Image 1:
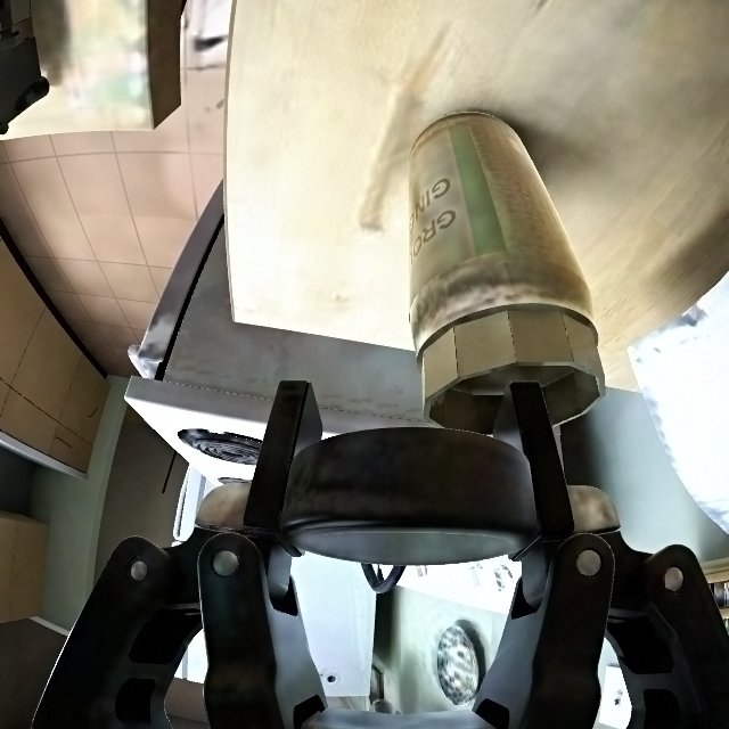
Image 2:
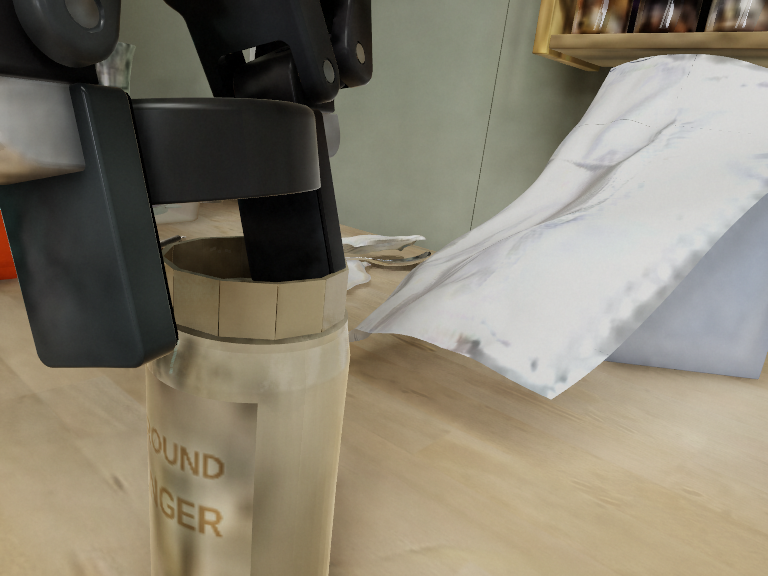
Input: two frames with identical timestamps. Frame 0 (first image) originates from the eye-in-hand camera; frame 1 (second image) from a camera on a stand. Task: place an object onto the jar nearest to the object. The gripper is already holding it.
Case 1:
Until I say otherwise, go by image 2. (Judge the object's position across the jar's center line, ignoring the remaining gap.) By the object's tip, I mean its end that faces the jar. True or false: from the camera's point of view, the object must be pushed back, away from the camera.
True

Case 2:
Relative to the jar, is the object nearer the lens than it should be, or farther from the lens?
Nearer

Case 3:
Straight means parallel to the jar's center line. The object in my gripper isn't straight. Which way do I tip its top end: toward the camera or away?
Toward the camera.

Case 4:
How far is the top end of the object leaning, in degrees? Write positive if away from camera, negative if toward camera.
+7°

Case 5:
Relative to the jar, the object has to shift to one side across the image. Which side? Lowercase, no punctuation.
right

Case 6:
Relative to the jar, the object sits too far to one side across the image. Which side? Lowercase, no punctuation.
left

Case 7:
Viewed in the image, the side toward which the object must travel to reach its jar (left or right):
Right

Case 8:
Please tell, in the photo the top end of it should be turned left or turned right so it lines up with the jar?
right
